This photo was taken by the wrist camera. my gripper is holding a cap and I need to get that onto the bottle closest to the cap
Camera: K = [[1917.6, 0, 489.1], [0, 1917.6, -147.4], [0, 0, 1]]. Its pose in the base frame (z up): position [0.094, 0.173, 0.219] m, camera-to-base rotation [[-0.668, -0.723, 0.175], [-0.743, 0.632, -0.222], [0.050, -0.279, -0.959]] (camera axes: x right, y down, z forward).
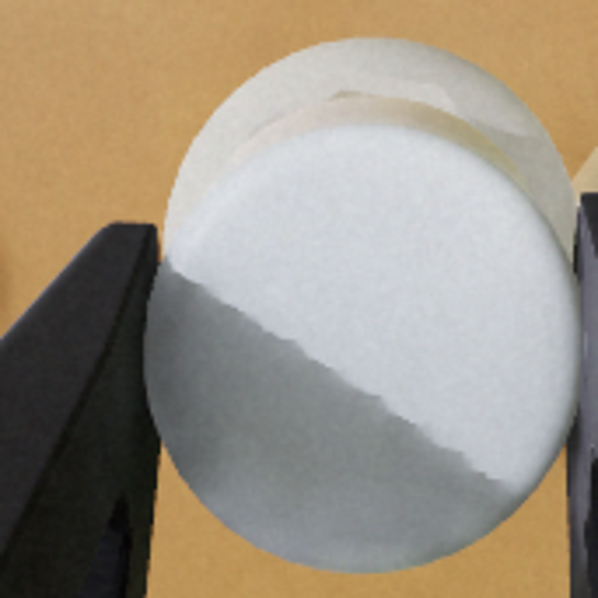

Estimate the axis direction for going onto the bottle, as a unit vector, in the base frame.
[0.00, 0.00, -1.00]
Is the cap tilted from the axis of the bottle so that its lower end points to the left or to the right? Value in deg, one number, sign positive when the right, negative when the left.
-0.3
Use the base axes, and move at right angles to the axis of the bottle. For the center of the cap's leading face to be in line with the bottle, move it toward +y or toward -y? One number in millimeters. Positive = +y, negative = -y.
-4.0
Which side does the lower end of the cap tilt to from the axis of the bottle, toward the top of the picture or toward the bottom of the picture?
Up
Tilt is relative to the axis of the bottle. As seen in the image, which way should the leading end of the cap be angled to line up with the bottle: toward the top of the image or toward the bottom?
bottom
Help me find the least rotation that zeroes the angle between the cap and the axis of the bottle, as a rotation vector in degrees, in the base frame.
[8, 9, 0]
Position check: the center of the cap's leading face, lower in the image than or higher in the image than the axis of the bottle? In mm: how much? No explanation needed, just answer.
6.2 mm lower
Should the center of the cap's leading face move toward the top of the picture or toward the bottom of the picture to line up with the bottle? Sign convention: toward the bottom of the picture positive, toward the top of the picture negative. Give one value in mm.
-6.2
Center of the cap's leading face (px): [369, 284]
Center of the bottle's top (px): [369, 204]
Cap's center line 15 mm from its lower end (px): [367, 325]
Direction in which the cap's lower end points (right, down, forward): [-0.05, 0.06, 1.00]
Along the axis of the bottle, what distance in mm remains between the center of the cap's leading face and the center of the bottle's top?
Hard to tell when looking along the axis: roughly 0 to 14 mm. A side view would help.
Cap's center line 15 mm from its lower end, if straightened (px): [367, 269]
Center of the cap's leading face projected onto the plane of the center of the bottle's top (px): [370, 292]
